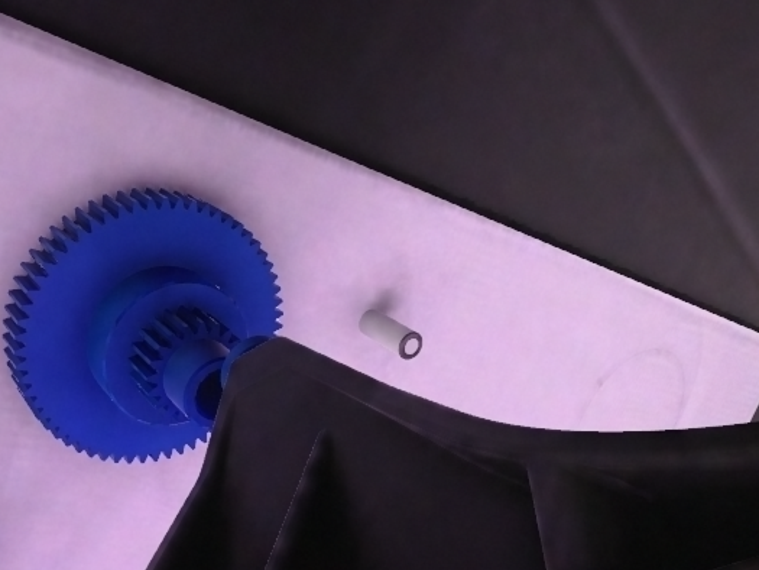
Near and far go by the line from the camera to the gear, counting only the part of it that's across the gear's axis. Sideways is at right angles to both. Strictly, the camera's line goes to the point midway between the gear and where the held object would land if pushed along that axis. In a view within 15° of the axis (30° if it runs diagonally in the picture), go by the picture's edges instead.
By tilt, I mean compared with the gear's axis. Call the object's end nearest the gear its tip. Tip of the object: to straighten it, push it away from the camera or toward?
Toward
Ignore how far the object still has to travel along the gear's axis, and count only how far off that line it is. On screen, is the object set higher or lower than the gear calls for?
higher
